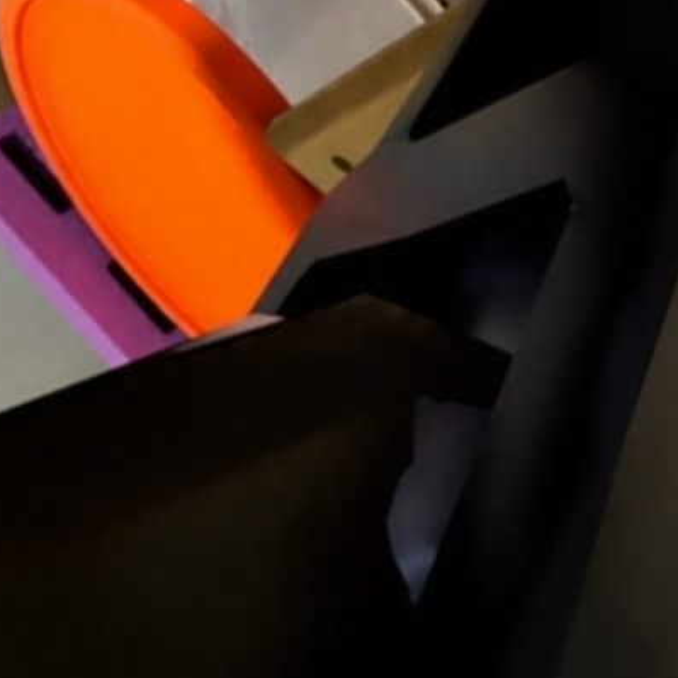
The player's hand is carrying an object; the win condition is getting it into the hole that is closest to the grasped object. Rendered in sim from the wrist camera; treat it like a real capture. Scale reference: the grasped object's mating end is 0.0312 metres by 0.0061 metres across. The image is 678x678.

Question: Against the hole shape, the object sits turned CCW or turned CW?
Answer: CCW

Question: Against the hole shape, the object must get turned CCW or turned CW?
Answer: CW

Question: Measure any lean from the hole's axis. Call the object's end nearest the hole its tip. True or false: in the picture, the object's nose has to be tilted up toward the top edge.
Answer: False

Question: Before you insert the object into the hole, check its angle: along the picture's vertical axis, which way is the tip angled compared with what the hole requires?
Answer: Up

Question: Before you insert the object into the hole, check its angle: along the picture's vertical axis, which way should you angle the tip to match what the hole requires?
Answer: Down
